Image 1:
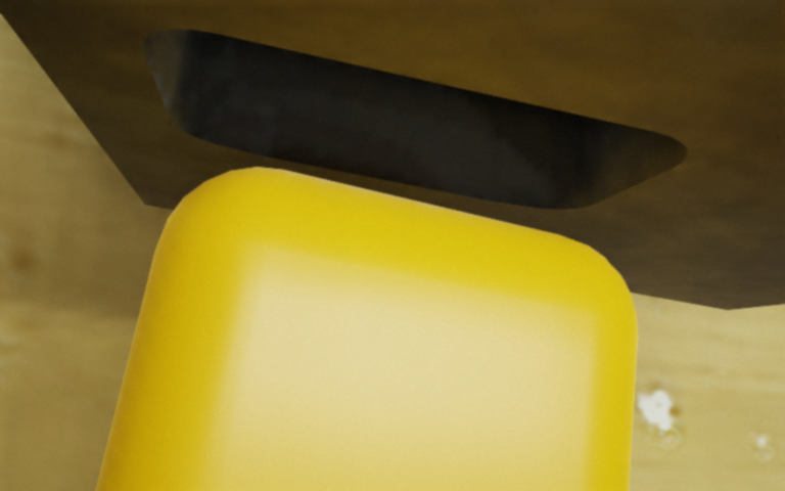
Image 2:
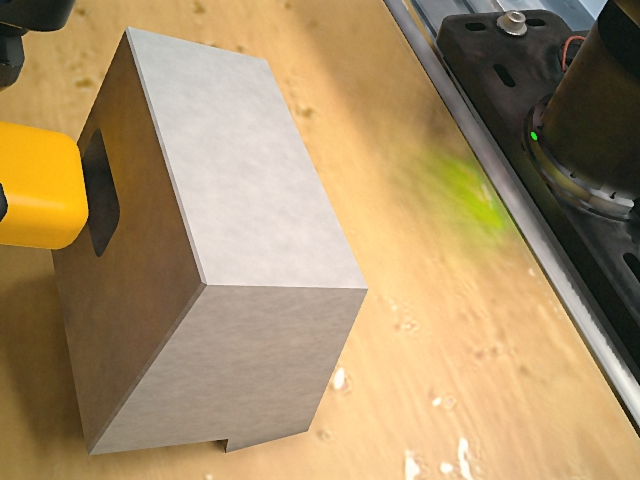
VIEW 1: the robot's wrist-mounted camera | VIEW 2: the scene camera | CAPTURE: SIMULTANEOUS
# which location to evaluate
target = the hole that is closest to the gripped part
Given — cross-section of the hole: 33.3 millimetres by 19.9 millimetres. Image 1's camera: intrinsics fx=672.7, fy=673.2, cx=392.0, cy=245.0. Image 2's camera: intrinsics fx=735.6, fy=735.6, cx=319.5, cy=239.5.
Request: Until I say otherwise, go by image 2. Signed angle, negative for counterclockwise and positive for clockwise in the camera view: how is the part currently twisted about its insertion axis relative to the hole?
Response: 4.2°
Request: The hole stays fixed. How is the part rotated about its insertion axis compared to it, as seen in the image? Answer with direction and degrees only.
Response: clockwise 4.2 degrees
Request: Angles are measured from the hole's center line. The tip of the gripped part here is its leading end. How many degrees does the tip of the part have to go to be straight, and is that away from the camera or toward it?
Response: 1.8°, toward the camera
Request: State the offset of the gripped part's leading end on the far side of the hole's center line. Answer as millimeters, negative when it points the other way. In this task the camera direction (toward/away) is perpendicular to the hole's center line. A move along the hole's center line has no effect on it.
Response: -0.3
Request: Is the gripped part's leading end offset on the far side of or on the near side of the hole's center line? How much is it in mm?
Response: near side, 0.3 mm
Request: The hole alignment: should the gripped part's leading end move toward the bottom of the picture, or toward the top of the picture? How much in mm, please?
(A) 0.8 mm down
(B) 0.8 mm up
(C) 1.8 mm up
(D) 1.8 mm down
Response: B
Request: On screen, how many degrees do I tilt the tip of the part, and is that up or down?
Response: 2.9°, up
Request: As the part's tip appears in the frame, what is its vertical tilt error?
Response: Tip tilted down
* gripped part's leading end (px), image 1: (407, 218)
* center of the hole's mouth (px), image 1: (407, 142)
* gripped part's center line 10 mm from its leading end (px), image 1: (384, 365)
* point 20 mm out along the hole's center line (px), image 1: (362, 440)
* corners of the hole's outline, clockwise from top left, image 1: (129, 14), (719, 146), (568, 216), (177, 139)
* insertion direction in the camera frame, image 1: [0.14, -0.97, 0.19]
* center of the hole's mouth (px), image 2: (97, 192)
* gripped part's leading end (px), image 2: (78, 193)
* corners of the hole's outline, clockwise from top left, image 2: (98, 121), (122, 216), (96, 265), (76, 171)
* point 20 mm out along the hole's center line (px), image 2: (18, 184)
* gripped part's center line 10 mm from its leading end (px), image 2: (39, 187)
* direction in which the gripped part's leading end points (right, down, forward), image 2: [0.78, 0.11, 0.62]
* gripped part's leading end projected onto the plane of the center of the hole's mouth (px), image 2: (97, 195)
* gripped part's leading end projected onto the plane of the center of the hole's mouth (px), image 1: (417, 145)
